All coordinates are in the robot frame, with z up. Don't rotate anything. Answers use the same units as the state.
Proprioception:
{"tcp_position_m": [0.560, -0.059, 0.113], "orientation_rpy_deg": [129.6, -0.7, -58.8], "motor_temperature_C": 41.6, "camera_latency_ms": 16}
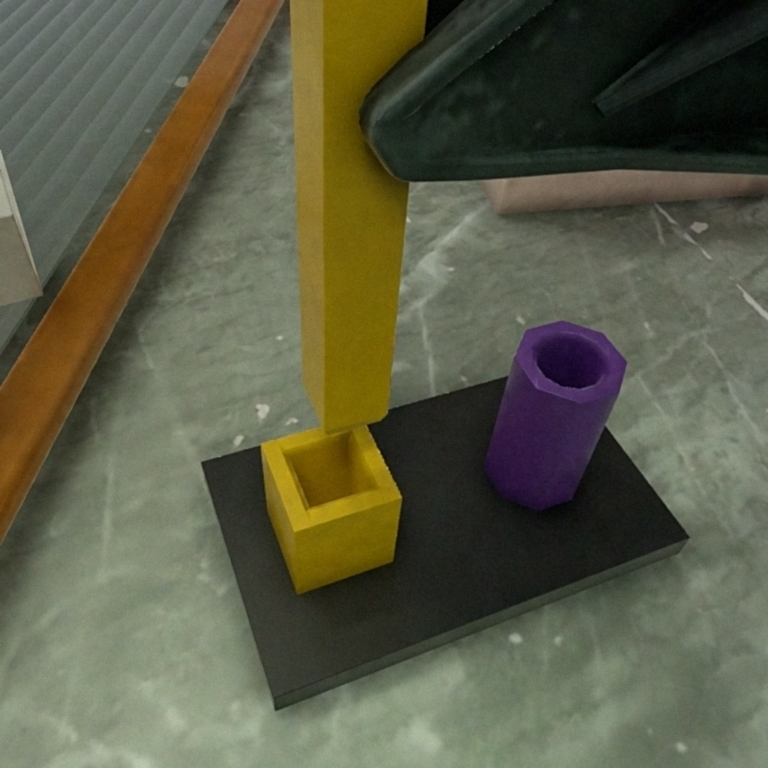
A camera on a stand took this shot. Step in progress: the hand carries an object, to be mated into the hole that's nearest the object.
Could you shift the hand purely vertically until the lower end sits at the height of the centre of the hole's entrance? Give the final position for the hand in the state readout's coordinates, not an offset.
[0.560, -0.059, 0.091]

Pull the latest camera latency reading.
16 ms
